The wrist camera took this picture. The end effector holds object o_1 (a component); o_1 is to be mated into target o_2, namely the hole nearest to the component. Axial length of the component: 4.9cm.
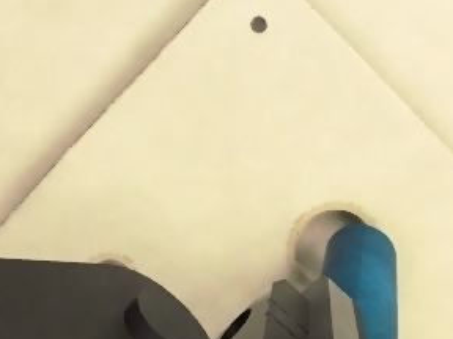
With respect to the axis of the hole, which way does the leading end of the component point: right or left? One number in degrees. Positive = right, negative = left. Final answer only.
16

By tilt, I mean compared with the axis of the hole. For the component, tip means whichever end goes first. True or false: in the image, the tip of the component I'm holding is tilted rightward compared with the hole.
True

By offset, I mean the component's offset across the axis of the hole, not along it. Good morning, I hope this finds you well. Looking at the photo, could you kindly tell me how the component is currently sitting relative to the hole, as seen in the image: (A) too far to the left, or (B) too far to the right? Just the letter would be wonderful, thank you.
B

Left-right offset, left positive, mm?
-4.9 mm
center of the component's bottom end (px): (360, 255)
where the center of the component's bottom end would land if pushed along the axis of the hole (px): (355, 248)
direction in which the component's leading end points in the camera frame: [0.15, -0.40, 0.90]
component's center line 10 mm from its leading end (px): (358, 280)

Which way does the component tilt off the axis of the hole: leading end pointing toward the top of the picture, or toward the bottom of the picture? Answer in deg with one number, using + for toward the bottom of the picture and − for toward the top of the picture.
-11

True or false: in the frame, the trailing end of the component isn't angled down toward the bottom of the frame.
False
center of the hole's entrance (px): (334, 248)
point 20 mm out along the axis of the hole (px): (355, 281)
